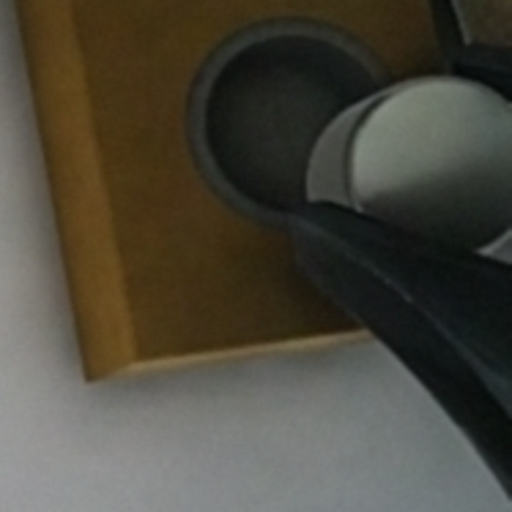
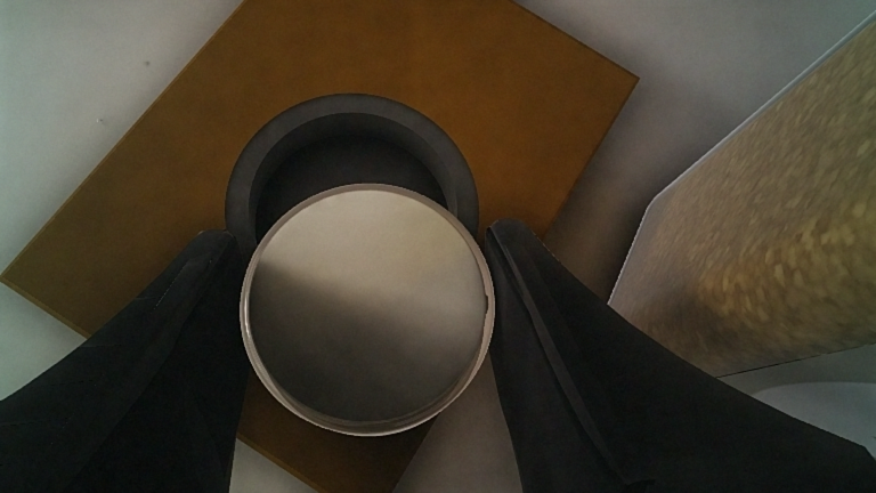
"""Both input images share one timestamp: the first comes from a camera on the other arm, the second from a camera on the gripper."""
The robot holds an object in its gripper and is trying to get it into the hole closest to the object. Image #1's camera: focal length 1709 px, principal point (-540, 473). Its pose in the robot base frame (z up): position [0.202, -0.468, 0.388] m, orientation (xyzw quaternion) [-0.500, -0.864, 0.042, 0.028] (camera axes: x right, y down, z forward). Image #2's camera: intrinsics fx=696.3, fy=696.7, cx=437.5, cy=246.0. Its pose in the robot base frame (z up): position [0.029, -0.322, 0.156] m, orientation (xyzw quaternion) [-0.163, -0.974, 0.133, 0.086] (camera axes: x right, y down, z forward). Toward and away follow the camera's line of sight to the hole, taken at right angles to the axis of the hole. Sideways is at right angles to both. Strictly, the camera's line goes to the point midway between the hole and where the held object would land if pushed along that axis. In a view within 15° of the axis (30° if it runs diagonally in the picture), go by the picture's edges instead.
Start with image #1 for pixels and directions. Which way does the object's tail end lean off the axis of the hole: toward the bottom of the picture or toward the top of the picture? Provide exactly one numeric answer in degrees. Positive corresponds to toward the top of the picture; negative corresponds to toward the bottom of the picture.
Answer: -2

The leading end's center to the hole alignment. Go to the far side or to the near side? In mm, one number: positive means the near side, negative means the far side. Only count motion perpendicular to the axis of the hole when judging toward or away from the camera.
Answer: 8.2

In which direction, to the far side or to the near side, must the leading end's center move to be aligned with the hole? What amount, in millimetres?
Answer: Near side, 8.2 mm

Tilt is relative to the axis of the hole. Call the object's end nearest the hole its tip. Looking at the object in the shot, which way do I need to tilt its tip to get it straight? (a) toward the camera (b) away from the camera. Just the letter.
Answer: a
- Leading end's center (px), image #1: (400, 185)
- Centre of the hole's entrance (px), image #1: (296, 124)
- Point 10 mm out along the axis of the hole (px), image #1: (320, 109)
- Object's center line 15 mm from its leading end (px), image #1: (439, 170)
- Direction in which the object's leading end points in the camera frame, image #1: [0.03, 0.04, 1.00]
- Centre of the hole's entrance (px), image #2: (354, 206)
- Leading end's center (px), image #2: (371, 319)
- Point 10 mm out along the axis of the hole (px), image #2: (355, 186)
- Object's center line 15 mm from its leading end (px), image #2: (368, 303)
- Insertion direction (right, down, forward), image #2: [-0.12, 0.29, 0.95]
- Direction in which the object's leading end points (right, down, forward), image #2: [-0.06, 0.27, 0.96]
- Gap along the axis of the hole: 6.9 mm
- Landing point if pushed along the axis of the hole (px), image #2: (370, 326)
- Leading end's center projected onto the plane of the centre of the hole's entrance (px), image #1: (382, 194)

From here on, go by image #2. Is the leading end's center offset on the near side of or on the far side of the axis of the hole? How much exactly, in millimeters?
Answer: Near side, 23.1 mm
